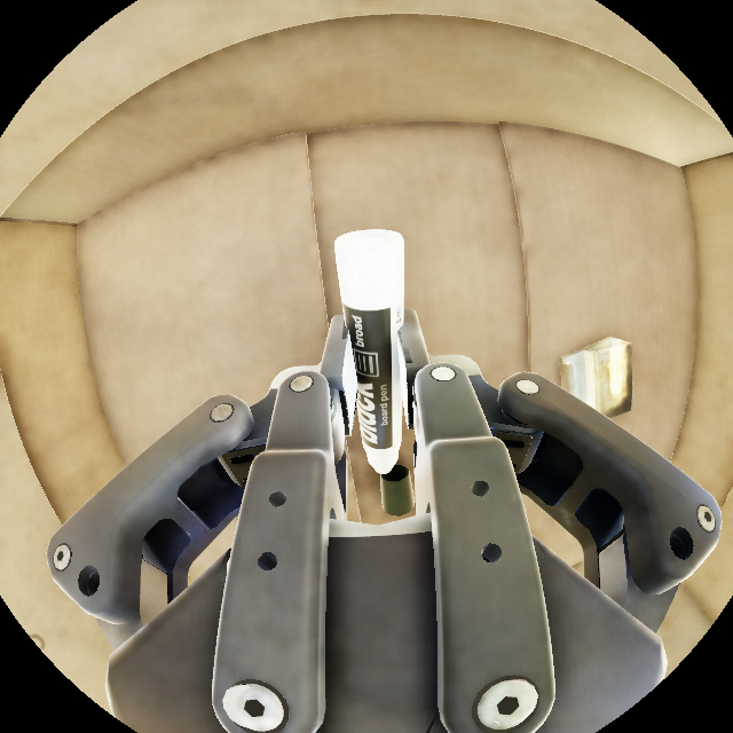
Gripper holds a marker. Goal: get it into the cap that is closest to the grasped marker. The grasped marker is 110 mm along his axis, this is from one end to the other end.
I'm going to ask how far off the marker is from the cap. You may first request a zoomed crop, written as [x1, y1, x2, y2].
[290, 360, 460, 530]
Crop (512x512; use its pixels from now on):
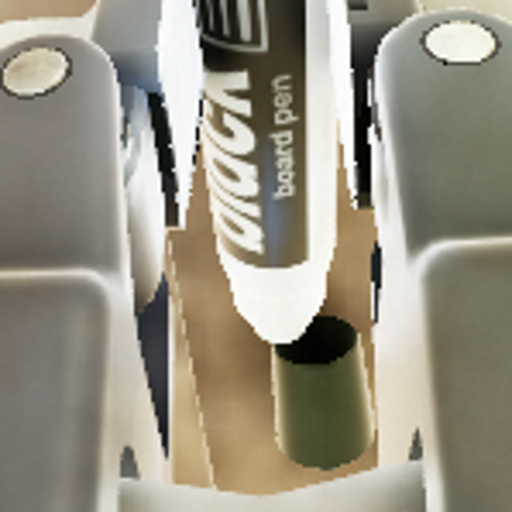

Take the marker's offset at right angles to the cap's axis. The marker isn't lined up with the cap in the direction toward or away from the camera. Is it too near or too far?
Too near

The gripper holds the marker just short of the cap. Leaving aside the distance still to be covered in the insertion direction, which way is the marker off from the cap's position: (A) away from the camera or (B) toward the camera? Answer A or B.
B

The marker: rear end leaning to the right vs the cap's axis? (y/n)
Yes

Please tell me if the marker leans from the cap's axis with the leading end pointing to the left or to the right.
Left

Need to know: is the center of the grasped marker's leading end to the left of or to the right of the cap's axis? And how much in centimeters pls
0.55 cm left

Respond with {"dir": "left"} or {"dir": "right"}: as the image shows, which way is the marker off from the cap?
{"dir": "left"}

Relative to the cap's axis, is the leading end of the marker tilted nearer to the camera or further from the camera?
Further

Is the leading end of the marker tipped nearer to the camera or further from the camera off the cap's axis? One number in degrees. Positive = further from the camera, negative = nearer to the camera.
25

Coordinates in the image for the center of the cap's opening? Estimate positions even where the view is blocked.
x=315, y=340

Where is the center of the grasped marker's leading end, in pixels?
x=280, y=323

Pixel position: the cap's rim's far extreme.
x=311, y=317

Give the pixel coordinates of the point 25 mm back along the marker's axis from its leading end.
x=275, y=235

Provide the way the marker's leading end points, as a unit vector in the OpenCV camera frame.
[0.07, 0.77, 0.63]

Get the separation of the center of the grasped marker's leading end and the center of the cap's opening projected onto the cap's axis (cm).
0.67

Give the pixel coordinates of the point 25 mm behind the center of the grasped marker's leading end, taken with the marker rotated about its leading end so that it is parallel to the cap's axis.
x=262, y=191
